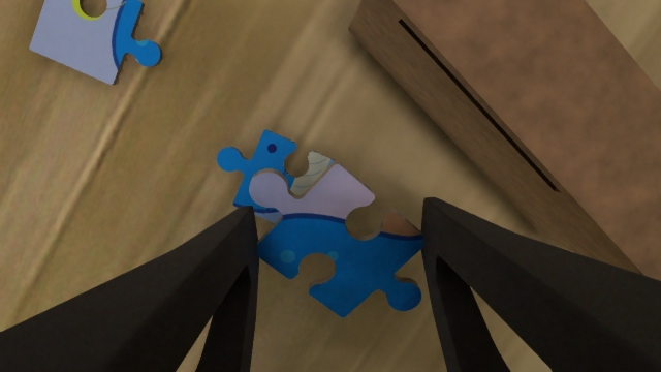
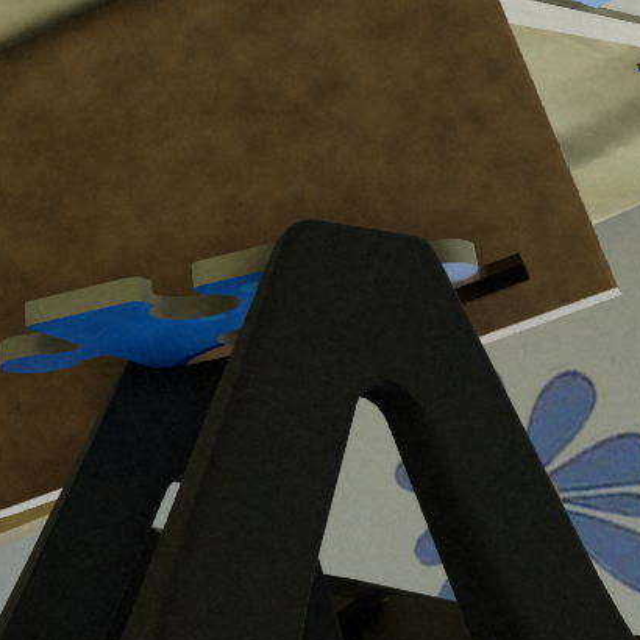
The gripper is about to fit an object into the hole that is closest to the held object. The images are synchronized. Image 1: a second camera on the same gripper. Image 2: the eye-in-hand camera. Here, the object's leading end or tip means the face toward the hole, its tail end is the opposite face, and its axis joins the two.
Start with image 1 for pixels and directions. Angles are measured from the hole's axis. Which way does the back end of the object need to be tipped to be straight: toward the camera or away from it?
The back end needs to be tipped toward the camera.

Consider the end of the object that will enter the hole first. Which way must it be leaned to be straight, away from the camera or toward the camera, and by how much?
Away from the camera, 10°

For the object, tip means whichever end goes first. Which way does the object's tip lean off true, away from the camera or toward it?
Toward
